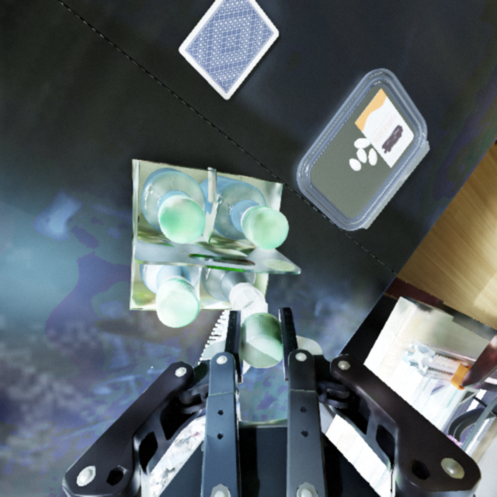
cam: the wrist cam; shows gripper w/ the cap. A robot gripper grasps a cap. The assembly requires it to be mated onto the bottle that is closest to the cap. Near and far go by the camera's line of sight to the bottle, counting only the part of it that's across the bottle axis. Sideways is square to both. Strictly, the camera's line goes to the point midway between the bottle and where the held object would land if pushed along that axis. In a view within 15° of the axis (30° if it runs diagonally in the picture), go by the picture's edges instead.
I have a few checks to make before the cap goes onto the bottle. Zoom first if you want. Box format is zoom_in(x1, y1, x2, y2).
zoom_in(230, 270, 330, 370)
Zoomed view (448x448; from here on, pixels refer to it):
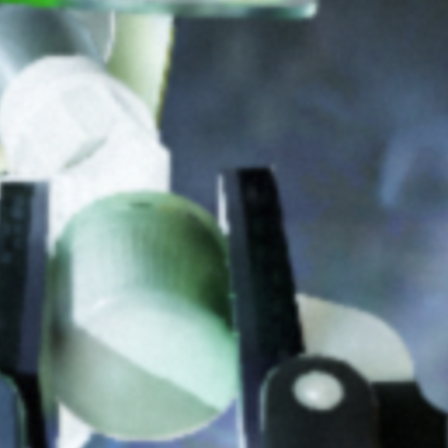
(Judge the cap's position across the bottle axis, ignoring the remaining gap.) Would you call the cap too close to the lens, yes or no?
No
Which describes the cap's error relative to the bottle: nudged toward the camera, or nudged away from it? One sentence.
It's nudged away from the camera.
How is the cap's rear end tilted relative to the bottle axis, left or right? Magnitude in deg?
21 deg left
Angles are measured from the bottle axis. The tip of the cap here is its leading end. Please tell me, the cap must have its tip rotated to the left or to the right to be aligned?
To the left.
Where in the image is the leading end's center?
[142, 261]
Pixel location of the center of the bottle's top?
[107, 187]
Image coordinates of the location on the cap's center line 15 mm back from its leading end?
[144, 342]
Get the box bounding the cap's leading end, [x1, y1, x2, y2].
[51, 188, 232, 330]
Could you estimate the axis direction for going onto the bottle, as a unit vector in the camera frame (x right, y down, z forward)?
[-0.31, -0.28, 0.91]
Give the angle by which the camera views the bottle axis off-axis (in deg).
35
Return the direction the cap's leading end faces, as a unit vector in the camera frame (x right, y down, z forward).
[0.03, -0.44, 0.90]
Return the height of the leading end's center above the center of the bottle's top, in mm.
16.0
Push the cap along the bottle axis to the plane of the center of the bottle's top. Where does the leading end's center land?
[104, 203]
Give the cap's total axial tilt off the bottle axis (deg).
21
